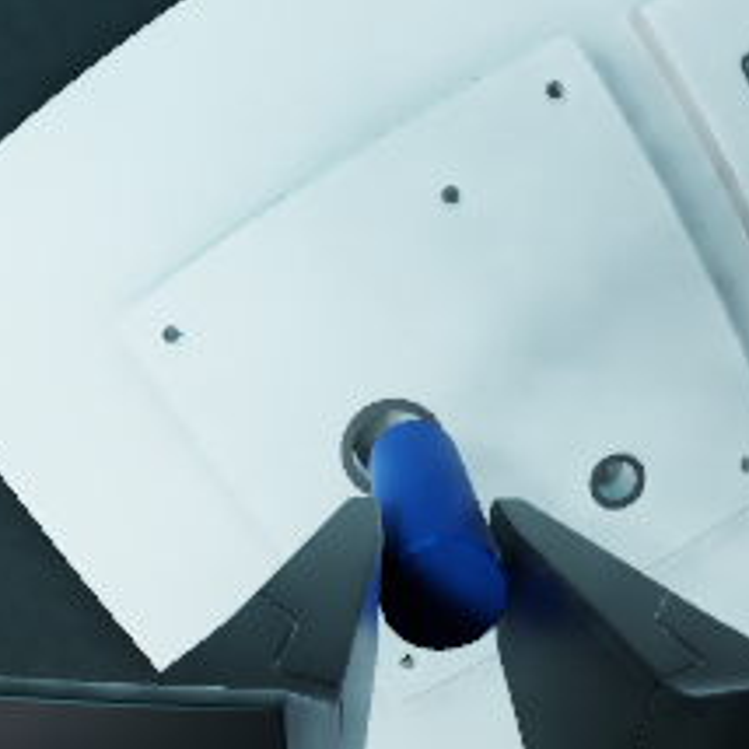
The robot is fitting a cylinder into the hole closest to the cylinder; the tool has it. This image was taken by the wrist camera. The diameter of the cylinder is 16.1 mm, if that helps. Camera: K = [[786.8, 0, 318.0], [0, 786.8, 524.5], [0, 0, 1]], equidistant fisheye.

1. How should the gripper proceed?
Shift the cylinder 3.4 mm left and 3.8 mm away from the camera. Then push it straight in.
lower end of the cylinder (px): (414, 462)
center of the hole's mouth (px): (394, 451)
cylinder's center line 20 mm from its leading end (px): (424, 505)
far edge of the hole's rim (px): (401, 490)
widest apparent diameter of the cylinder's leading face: 90 px
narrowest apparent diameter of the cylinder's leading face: 84 px
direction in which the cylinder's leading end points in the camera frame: [0.04, -0.41, 0.91]
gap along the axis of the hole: 21.0 mm
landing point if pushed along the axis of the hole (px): (407, 430)
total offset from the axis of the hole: 5.1 mm
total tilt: 2°
